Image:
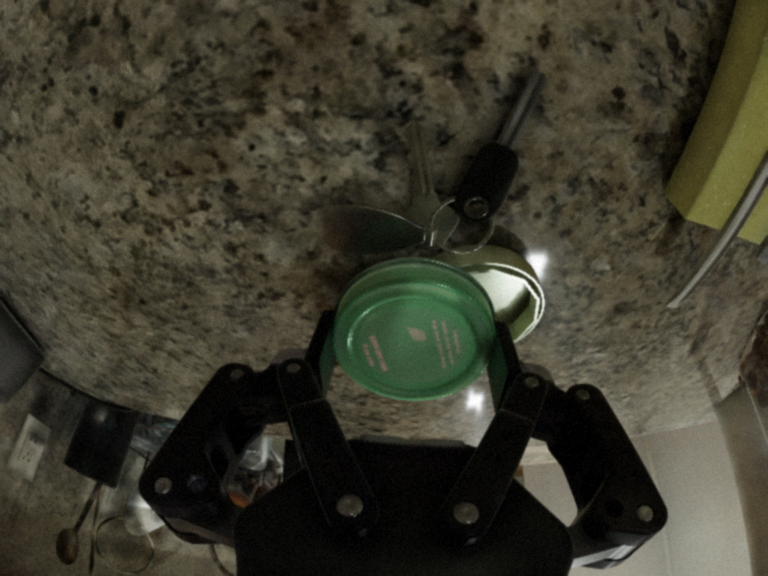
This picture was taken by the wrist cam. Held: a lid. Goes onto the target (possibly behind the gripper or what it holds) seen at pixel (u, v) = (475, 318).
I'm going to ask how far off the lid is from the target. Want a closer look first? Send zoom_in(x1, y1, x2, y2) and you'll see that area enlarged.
zoom_in(210, 140, 610, 540)
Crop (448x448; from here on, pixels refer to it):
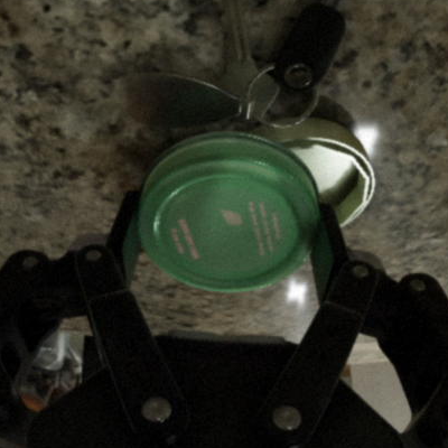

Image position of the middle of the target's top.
(297, 199)

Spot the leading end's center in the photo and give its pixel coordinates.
(228, 210)

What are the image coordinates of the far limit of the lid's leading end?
(237, 270)

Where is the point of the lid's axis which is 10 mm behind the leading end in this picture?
(228, 227)

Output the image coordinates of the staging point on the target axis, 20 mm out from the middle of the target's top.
(303, 239)

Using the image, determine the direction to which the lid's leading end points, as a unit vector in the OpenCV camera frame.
[0.09, -0.56, 0.83]

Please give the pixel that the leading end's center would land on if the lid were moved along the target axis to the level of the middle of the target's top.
(228, 194)

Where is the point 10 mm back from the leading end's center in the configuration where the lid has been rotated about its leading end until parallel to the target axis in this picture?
(228, 231)

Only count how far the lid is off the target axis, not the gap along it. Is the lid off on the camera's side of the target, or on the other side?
the camera's side

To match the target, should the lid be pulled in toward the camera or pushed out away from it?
Pushed out

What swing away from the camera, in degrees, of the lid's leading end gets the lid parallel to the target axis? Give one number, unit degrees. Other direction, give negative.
-12

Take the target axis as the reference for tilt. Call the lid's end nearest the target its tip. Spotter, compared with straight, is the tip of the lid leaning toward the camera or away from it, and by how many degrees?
Away from the camera, 12°

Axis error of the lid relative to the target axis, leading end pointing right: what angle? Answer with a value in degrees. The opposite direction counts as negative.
0

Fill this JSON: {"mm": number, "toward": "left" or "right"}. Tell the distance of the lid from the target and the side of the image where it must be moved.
{"mm": 29, "toward": "right"}

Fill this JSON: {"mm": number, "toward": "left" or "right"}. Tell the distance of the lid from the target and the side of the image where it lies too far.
{"mm": 29, "toward": "left"}
